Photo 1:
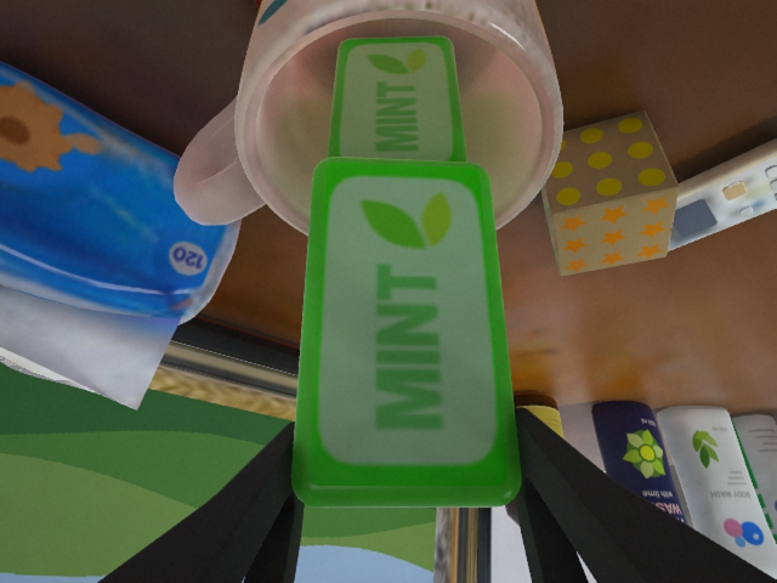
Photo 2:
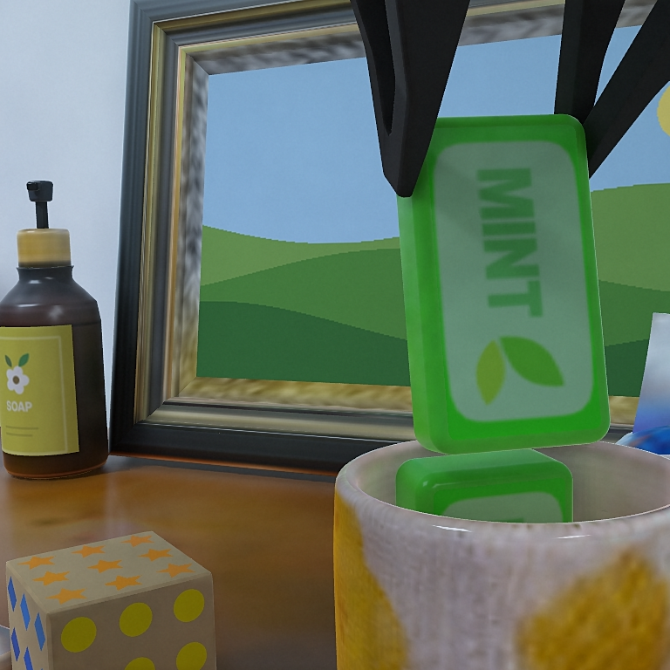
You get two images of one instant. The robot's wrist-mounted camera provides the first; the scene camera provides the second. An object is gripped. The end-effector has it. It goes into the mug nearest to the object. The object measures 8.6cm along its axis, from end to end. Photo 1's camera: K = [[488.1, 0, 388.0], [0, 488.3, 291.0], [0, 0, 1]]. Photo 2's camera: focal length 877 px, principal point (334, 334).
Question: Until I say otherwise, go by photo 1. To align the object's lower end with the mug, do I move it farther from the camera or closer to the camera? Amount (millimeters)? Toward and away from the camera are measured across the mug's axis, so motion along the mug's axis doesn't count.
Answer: 0.2 mm closer

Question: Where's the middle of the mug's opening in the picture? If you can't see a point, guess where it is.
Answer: (398, 164)

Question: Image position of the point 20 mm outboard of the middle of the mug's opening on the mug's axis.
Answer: (398, 215)

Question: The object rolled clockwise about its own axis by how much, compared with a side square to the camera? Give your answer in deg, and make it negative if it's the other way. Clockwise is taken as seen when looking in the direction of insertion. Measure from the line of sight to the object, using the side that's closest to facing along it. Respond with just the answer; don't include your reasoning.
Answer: 6

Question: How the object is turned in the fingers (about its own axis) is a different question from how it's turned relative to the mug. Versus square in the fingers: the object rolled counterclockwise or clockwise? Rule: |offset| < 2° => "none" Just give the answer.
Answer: Clockwise

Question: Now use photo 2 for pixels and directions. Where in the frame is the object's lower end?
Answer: (511, 447)

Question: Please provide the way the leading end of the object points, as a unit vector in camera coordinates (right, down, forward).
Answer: [0.07, 1.00, -0.06]

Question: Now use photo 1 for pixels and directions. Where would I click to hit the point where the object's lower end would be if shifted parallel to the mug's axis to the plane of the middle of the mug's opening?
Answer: (399, 164)

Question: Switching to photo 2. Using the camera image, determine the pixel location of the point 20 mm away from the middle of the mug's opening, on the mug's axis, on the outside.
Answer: (513, 395)

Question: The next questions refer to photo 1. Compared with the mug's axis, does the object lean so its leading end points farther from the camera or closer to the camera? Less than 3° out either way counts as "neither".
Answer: Closer

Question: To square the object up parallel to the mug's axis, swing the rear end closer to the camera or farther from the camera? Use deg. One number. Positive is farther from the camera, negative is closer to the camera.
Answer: -10

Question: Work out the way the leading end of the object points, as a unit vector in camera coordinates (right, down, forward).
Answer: [0.00, -0.92, 0.40]

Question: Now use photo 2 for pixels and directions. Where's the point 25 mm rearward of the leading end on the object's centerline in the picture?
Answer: (503, 352)

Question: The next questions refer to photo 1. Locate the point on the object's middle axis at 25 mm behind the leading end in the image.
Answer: (400, 257)

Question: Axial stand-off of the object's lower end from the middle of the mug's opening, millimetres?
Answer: 6.3 mm

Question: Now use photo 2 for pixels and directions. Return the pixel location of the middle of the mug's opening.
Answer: (513, 471)

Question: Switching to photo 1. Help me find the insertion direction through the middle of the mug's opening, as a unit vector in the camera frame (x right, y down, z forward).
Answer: [0.00, -0.84, 0.55]

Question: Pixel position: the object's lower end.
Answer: (399, 179)

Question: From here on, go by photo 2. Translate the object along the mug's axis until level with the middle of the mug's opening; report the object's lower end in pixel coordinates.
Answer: (511, 471)
